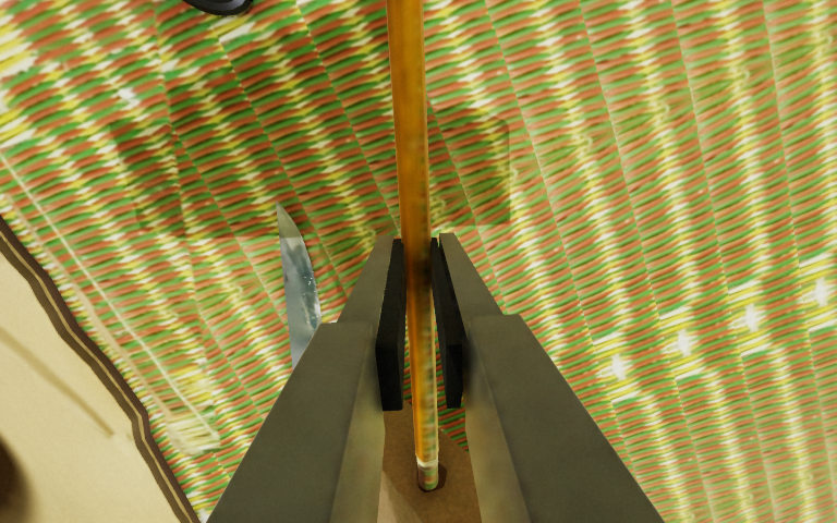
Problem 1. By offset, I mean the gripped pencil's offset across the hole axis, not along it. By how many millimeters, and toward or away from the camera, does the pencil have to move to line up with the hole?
4.3 mm away from the camera.

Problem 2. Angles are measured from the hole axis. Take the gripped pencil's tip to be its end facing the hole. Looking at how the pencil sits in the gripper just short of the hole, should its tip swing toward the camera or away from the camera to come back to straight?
Its tip should swing 6° toward the camera.

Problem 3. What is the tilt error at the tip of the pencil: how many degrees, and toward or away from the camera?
6° away from the camera
